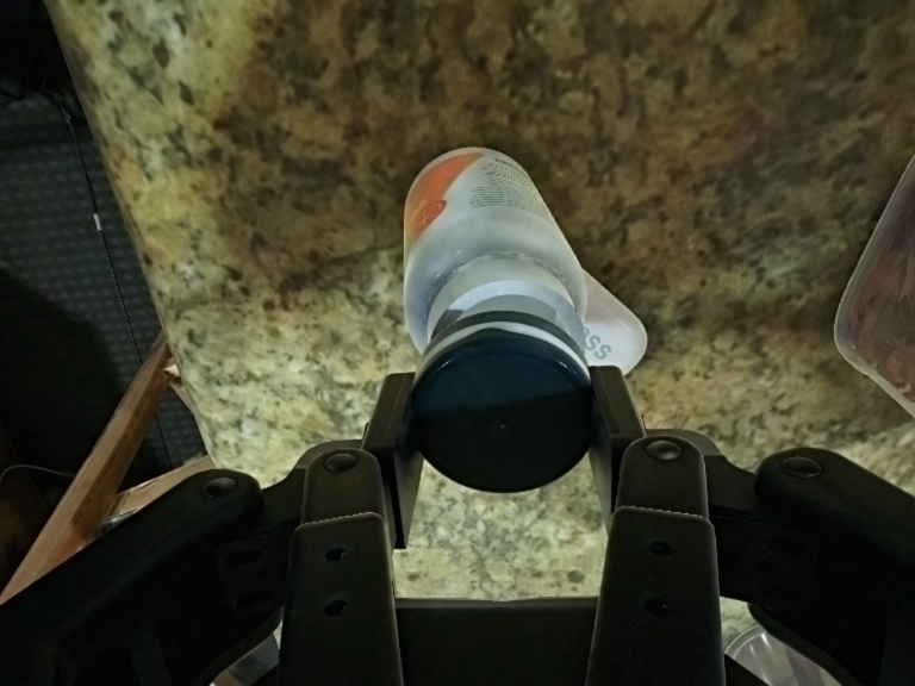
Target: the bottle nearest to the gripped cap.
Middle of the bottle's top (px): (507, 352)
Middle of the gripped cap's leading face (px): (502, 387)
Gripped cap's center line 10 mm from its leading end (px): (502, 413)
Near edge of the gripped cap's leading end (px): (484, 310)
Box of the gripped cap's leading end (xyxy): [414, 309, 591, 456]
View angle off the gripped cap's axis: 34 degrees
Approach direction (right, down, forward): [-0.06, -0.50, 0.86]
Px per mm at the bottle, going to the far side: 3.5
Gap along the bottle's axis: 11 mm
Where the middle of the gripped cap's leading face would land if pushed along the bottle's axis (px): (497, 362)
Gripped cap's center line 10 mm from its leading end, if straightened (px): (507, 413)
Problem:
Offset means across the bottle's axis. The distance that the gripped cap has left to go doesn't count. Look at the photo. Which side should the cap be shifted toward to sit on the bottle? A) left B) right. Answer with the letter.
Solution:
B
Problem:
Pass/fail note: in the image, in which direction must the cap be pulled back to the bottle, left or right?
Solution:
Right
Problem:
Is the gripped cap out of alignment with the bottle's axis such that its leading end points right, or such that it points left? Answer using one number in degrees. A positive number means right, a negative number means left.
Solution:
6
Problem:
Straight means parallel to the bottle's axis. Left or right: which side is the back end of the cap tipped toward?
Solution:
Left
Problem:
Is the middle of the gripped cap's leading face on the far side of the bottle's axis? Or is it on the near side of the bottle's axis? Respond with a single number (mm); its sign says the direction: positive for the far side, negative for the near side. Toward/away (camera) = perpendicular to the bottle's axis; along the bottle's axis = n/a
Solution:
2
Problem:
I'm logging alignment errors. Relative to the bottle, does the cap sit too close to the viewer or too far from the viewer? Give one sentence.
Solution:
It sits too far from the viewer.
